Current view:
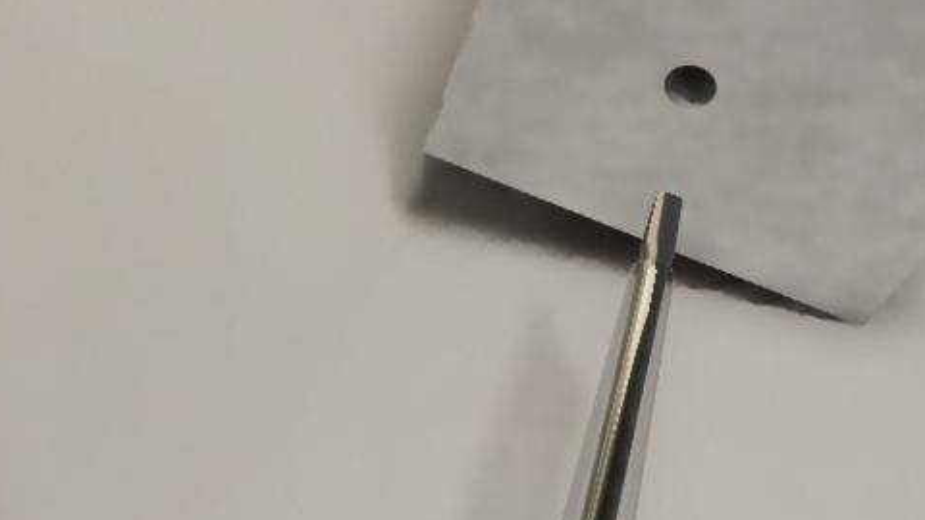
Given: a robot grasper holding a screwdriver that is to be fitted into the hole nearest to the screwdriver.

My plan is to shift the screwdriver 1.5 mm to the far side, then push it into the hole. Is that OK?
No. Tilt the screwdriver's tail end 7.5° to the far side, pivoting on its leading end. Then make that move, and guide it straight in.
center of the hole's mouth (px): [690, 86]
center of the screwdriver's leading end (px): [669, 195]
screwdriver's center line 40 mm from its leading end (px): [610, 466]
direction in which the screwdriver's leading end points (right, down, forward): [0.23, -0.72, 0.66]
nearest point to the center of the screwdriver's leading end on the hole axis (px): [663, 205]
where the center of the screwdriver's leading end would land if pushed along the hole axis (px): [696, 76]
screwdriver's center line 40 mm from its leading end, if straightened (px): [600, 503]
